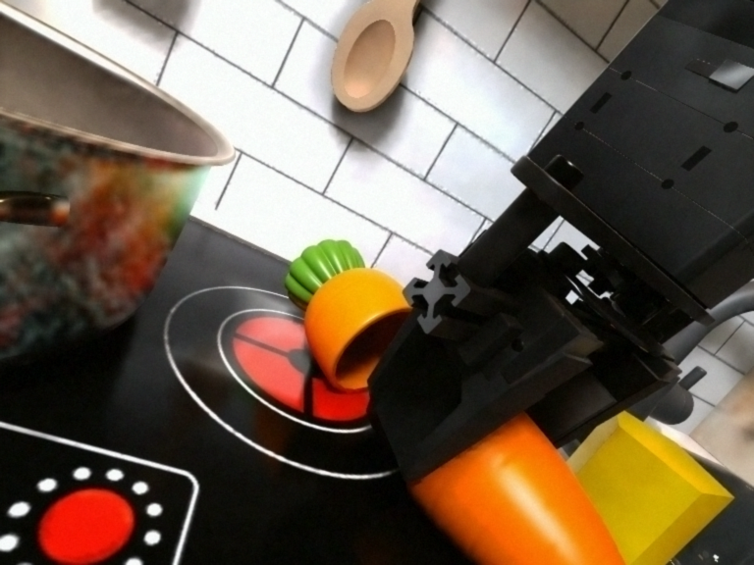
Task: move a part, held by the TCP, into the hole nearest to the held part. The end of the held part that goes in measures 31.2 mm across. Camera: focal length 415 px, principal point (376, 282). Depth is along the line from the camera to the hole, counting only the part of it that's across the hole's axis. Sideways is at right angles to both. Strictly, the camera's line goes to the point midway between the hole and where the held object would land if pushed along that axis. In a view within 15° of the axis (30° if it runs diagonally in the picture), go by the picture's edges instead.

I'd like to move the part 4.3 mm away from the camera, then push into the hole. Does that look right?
Not yet. That move goes the wrong way. Swing the part's tail end 4° left and 10° away from the camera, pivoting on its leading end. Move the part 4.3 mm toward the camera. Then guide it straight in.
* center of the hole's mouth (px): (382, 351)
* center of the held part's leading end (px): (411, 389)
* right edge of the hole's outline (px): (424, 319)
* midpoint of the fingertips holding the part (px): (451, 434)
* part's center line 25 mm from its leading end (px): (467, 452)
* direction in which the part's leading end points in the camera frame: [-0.52, -0.47, 0.71]

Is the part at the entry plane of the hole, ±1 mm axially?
no
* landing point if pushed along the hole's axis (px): (386, 356)
